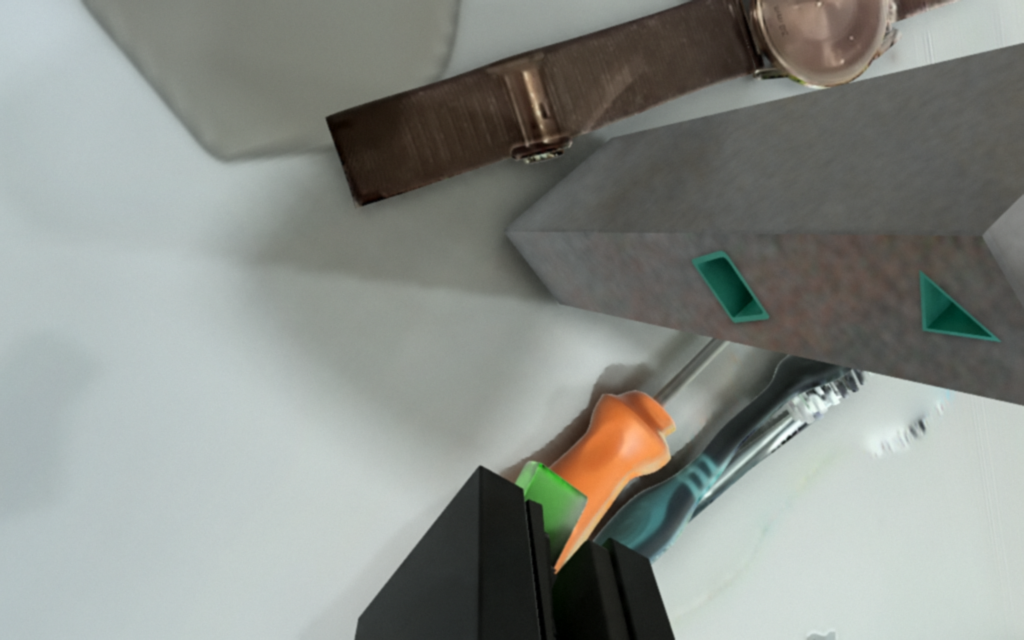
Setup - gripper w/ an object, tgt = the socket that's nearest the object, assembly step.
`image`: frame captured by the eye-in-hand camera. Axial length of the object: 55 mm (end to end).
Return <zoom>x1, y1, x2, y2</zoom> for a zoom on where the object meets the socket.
<zoom>500, 180, 900, 580</zoom>
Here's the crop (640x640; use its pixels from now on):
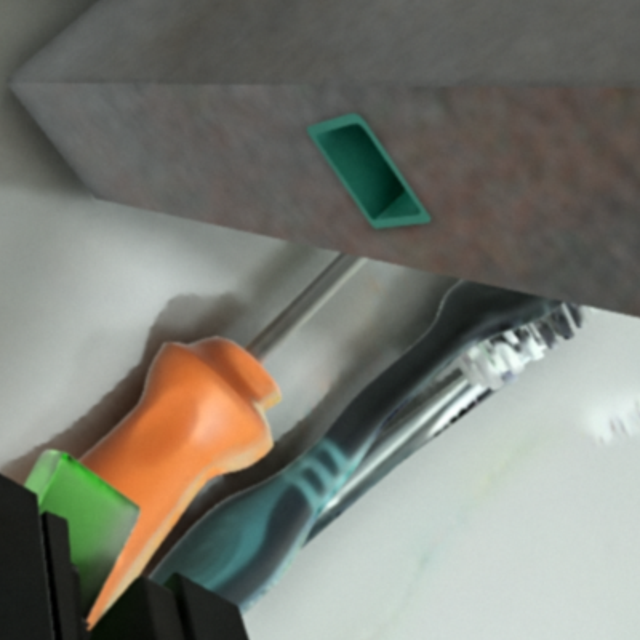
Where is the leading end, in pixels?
(94, 473)
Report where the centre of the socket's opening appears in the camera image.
(367, 174)
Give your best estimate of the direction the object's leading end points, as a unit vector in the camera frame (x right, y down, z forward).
[0.48, -0.84, 0.26]
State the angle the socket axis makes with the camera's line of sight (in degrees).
68°
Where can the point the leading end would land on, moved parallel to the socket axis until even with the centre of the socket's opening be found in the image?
(388, 198)
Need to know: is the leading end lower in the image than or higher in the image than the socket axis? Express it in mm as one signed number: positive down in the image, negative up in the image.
3
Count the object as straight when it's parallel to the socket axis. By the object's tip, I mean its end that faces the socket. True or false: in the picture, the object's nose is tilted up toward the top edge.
True
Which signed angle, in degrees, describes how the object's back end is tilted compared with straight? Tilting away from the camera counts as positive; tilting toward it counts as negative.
-2°
